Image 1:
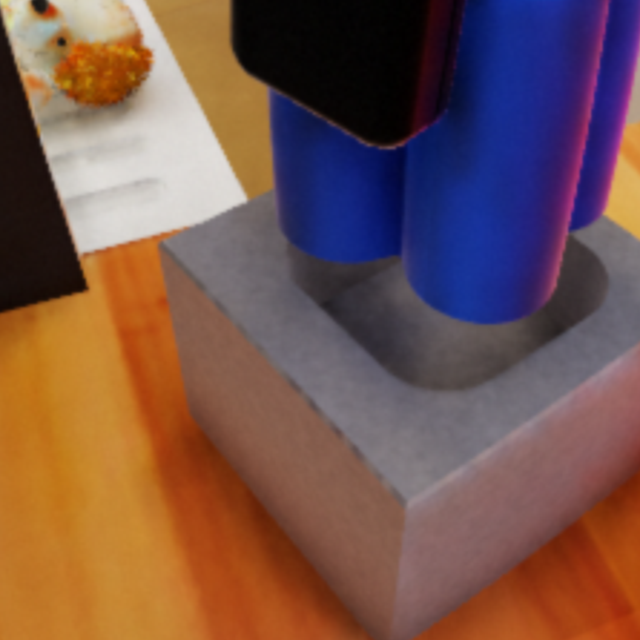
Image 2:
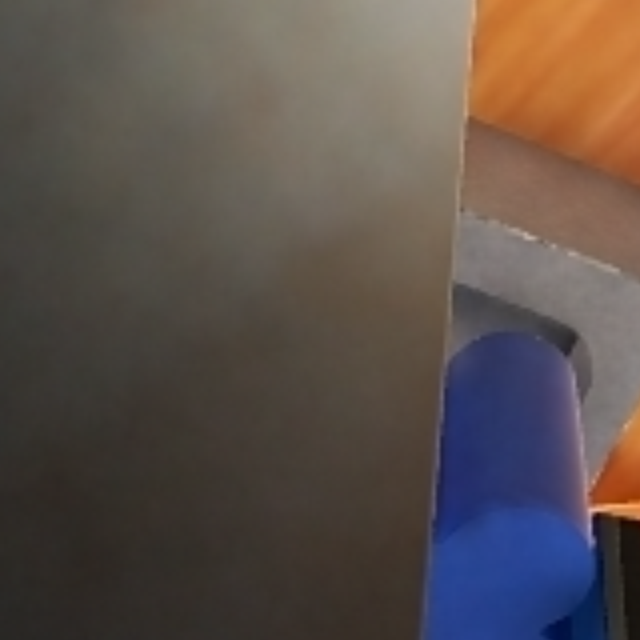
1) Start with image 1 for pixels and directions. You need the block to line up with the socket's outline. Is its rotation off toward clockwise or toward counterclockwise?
It's off toward counterclockwise.

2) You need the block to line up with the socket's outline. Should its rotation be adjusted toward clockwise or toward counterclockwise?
It should be adjusted toward clockwise.

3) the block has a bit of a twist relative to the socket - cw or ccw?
ccw

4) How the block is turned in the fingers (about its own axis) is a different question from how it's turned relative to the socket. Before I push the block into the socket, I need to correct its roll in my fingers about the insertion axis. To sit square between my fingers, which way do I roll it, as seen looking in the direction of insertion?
Clockwise

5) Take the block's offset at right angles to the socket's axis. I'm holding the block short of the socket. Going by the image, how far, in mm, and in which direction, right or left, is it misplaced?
0.7 mm, left

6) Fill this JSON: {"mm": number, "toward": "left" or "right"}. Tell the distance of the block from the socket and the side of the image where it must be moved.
{"mm": 0.7, "toward": "right"}
